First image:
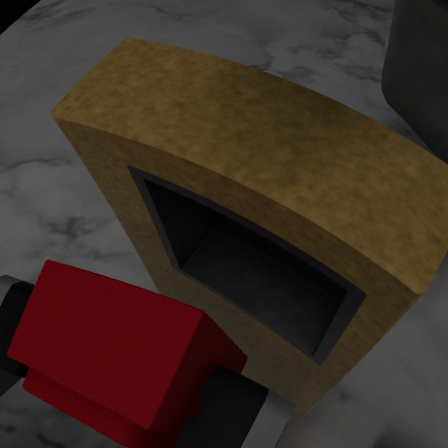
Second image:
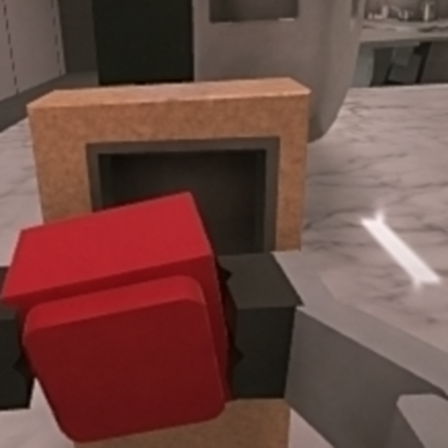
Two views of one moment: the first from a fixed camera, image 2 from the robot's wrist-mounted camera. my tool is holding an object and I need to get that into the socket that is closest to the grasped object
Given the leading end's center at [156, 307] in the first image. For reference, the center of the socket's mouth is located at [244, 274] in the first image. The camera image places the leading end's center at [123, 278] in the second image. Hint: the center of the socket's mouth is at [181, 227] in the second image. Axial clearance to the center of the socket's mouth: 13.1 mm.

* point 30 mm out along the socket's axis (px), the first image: [145, 409]
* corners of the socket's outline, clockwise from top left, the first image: [142, 178], [348, 290], [313, 356], [180, 269]
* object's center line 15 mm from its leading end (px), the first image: [124, 378]
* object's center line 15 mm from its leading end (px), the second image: [127, 334]
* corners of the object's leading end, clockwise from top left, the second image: [19, 228], [190, 190], [214, 321], [68, 350]
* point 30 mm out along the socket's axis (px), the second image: [178, 309]
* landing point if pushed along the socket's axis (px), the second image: [131, 247]
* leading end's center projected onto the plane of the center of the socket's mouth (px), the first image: [194, 256]
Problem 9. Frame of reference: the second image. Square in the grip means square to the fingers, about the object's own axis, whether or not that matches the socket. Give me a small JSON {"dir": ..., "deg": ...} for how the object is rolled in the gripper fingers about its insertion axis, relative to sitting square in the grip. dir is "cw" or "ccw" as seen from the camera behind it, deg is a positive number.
{"dir": "ccw", "deg": 11}
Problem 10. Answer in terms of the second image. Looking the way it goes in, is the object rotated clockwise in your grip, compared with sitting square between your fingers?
No
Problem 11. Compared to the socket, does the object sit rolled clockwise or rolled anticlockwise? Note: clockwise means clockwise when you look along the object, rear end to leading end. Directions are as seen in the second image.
anticlockwise
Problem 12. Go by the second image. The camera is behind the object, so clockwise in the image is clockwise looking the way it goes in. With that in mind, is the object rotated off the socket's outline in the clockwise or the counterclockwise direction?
It's rotated off in the counterclockwise direction.
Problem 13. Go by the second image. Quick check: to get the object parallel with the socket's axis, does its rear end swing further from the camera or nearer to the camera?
nearer
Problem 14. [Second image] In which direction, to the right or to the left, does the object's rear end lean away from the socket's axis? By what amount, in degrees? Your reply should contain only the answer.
11° right
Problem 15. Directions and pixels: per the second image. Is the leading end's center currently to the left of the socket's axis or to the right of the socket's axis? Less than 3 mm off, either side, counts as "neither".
left
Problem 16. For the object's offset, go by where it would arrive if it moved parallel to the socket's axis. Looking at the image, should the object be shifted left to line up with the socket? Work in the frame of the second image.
No
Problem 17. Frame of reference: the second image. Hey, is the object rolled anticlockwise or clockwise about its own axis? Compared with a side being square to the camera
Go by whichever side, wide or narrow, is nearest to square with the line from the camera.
anticlockwise
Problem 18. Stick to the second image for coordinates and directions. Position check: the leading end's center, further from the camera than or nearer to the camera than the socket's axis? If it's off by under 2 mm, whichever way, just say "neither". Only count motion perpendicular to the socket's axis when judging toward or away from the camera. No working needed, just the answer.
further
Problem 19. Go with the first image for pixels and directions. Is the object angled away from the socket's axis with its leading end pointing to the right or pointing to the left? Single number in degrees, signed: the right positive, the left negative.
-11
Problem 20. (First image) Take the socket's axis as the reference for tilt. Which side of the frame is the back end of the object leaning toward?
Right
